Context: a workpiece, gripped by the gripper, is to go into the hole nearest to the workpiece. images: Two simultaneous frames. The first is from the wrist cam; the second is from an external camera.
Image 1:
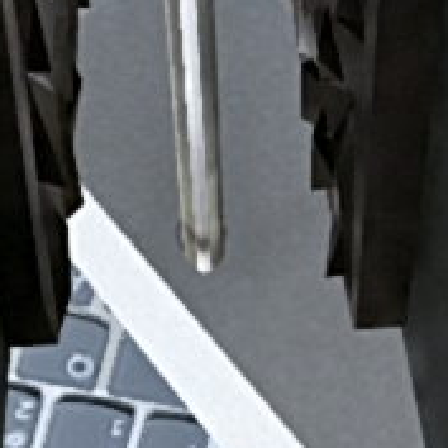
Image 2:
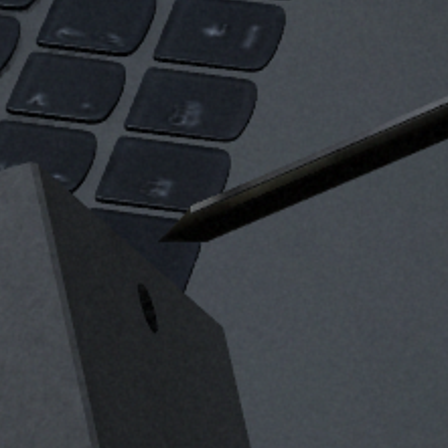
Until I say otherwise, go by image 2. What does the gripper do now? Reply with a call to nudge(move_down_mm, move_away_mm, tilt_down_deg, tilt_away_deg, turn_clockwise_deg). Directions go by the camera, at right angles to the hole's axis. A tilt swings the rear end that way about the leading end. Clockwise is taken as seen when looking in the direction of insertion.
nudge(6.4, 4.6, 6, -1, 0)
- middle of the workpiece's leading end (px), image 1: (206, 275)
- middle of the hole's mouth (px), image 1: (200, 235)
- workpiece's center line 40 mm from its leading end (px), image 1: (191, 29)
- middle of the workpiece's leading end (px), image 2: (157, 242)
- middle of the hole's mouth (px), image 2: (147, 306)
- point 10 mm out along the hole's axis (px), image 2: (233, 280)
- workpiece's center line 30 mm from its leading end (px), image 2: (412, 133)
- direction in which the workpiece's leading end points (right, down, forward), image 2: [-0.90, 0.38, 0.22]
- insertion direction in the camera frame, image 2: [-0.93, 0.28, 0.24]
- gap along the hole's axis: 4.1 mm
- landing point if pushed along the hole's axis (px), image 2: (121, 253)
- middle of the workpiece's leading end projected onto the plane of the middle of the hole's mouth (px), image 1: (204, 298)
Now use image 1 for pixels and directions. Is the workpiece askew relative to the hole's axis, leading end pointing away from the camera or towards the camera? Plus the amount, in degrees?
away, 4.9°
